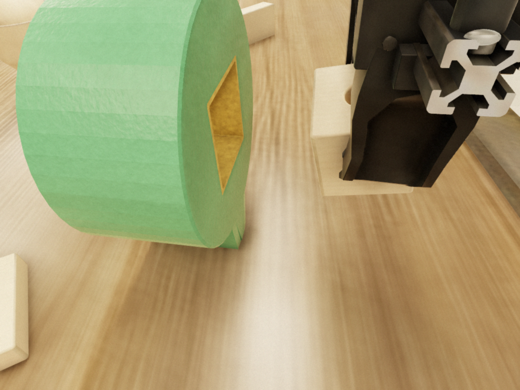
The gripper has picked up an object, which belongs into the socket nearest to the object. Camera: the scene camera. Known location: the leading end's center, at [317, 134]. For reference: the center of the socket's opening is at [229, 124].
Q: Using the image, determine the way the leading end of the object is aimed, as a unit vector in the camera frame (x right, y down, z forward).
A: [-0.96, 0.04, 0.27]
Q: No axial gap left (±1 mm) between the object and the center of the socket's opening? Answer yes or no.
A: no
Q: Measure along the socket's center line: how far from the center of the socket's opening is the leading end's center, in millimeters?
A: 29.9 mm
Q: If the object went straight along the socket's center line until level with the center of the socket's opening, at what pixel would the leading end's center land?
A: [230, 129]
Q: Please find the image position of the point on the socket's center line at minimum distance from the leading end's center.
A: [317, 129]
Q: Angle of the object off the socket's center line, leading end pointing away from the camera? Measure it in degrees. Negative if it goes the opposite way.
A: 5
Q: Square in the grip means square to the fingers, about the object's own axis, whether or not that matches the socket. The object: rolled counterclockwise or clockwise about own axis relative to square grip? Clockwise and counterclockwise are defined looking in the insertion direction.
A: counterclockwise
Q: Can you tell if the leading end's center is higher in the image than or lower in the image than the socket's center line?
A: lower
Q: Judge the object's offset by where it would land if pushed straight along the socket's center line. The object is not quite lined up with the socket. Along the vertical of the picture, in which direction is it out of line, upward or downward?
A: Downward
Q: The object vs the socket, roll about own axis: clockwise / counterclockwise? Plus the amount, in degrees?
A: 13° counterclockwise
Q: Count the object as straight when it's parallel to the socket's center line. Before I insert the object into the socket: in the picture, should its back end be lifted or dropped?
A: Dropped
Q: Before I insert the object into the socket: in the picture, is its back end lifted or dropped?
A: Lifted
